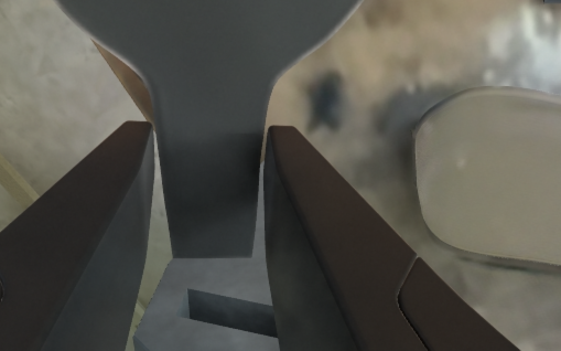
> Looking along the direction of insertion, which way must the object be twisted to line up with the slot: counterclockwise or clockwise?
clockwise
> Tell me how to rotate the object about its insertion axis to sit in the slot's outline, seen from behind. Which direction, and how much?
Clockwise, 15.6 degrees
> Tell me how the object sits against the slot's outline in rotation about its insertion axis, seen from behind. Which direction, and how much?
Counterclockwise, 15.6 degrees
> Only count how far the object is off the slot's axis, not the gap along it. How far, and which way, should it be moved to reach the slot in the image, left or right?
3 mm right
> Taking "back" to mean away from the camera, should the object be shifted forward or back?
back
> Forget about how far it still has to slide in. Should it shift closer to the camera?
No
